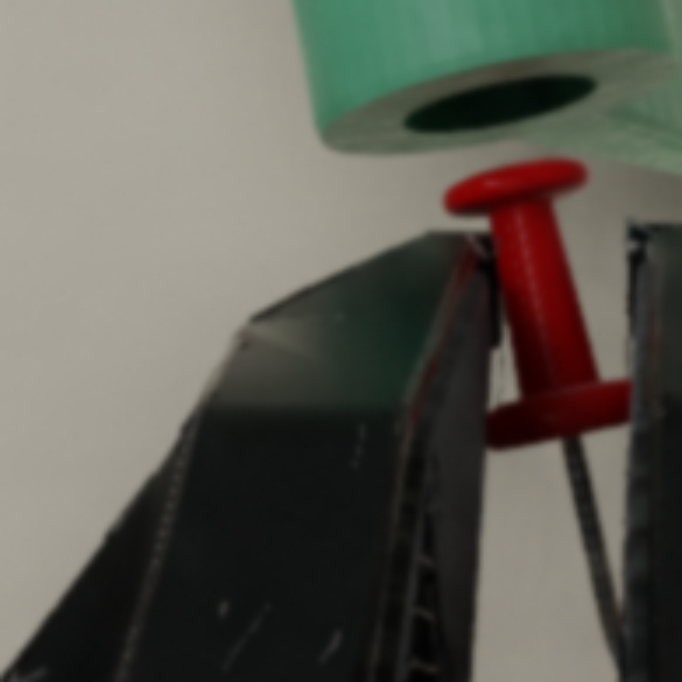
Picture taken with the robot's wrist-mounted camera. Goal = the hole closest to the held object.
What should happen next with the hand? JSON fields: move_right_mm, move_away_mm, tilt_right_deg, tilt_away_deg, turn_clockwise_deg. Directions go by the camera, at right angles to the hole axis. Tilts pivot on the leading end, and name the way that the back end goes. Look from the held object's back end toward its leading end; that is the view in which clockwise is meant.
{"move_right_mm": 0.1, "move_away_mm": 2.3, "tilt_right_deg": 0, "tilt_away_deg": -4, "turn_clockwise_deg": 0}
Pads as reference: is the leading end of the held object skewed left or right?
left
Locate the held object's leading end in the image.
(510, 165)
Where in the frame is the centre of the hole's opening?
(500, 104)
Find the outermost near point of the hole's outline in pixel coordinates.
(495, 83)
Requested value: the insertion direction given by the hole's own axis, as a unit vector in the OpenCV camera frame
[-0.20, -0.96, 0.21]
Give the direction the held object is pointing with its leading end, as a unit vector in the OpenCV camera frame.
[-0.21, -0.97, 0.15]
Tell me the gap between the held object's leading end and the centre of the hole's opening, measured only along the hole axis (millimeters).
3.4
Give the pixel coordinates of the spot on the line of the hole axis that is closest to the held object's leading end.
(514, 173)
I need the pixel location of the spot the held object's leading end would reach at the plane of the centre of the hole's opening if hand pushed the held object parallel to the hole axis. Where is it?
(495, 95)
